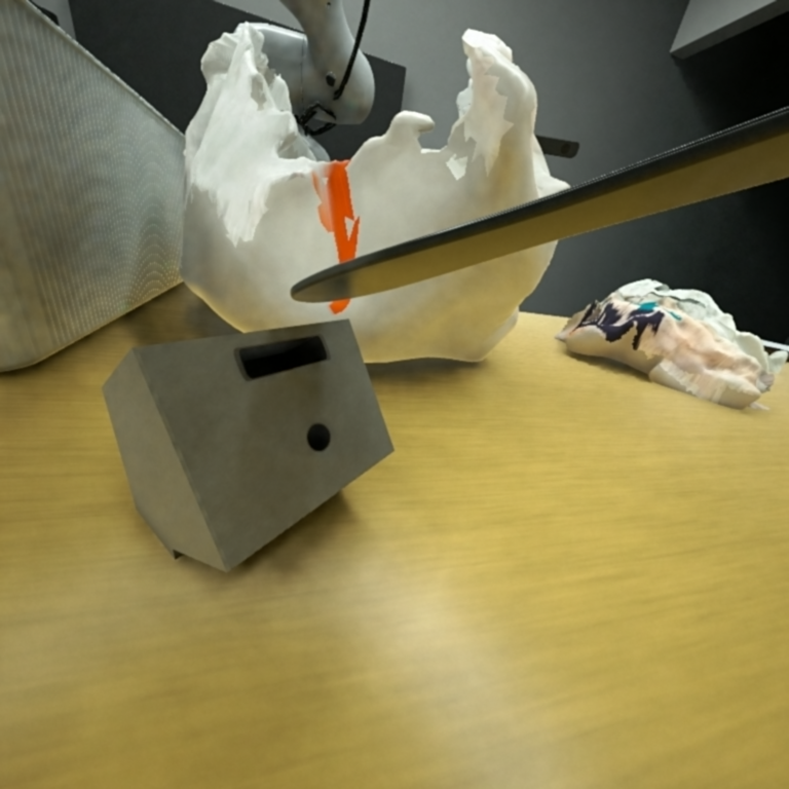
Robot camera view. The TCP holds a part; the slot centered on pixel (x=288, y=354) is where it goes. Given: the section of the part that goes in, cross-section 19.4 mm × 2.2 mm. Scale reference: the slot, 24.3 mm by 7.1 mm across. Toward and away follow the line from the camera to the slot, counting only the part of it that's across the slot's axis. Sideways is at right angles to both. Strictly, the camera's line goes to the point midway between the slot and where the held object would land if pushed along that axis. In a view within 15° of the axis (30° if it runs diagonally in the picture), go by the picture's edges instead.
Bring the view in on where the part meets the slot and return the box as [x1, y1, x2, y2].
[210, 70, 590, 450]
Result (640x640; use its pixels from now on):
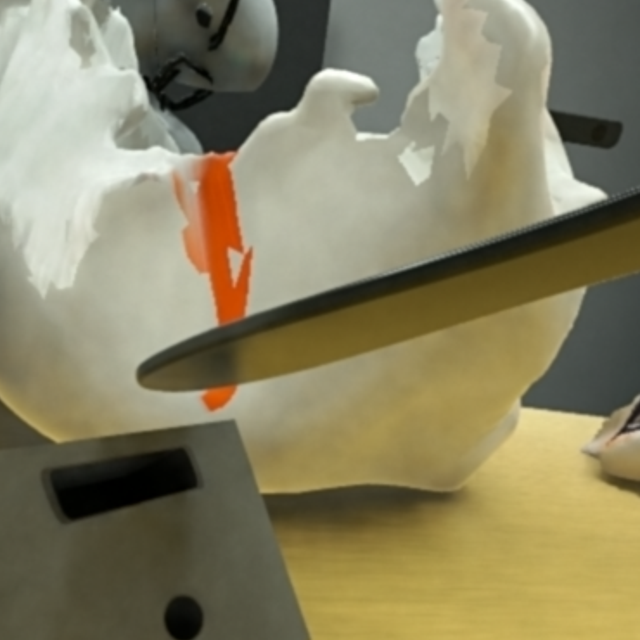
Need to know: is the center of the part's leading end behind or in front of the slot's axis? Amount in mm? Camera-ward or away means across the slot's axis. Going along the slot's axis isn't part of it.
Behind, 13.8 mm
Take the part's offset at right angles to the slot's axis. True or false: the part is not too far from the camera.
False
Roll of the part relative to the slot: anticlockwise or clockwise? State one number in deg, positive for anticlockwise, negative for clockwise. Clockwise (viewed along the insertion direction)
-9
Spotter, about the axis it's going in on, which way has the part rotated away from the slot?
Clockwise
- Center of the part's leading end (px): [155, 385]
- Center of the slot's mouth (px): [132, 479]
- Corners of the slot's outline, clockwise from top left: [46, 470], [185, 446], [200, 487], [66, 521]
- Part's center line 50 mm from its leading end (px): [446, 294]
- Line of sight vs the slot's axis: 36 degrees
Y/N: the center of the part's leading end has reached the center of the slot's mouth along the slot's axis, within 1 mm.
Yes
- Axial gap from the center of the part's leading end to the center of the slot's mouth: 0.5 mm
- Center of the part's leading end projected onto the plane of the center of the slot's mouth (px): [153, 386]
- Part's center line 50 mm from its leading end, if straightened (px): [431, 197]
